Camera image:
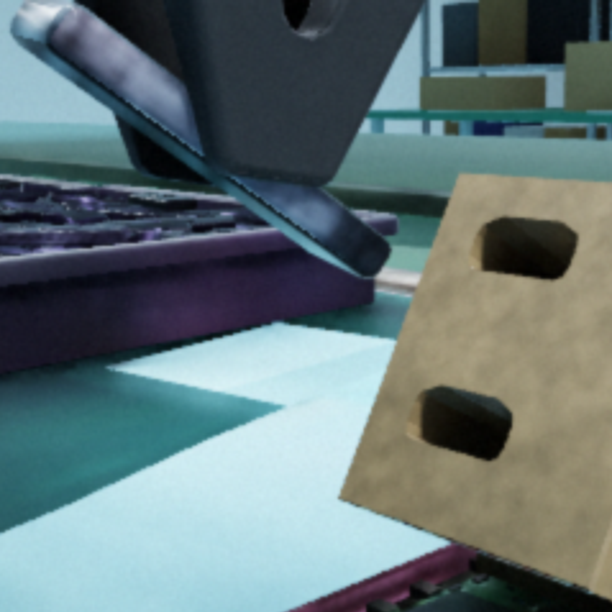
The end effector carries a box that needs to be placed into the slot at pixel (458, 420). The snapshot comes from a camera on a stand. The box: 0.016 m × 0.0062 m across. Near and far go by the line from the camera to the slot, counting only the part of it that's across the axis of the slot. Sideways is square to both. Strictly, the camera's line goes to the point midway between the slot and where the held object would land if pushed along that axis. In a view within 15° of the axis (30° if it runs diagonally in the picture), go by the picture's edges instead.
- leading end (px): (356, 252)
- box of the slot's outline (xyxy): [406, 385, 512, 460]
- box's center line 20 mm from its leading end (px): (234, 162)
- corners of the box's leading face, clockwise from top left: (337, 221), (401, 248), (376, 287), (314, 256)
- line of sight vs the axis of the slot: 41°
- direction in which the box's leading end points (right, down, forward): [0.66, 0.42, 0.63]
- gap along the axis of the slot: 28.3 mm
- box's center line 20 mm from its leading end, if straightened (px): (238, 179)
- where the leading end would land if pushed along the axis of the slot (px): (485, 334)
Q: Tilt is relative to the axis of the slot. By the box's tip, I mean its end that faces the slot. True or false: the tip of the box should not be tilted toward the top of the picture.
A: False
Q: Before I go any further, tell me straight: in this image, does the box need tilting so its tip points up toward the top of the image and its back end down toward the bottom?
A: Yes
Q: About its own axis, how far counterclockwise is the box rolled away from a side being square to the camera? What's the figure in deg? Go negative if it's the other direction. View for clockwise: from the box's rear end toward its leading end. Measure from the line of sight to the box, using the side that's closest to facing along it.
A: 6
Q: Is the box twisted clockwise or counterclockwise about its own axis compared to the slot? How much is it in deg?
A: 12° clockwise
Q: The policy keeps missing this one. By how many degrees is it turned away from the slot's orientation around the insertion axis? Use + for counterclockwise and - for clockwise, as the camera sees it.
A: -12°
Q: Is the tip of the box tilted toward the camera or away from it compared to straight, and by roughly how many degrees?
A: Toward the camera, 8°
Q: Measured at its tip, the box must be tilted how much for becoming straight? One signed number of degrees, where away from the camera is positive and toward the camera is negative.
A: +8°
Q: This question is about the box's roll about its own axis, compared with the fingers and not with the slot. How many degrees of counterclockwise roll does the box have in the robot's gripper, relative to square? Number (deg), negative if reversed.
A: -13
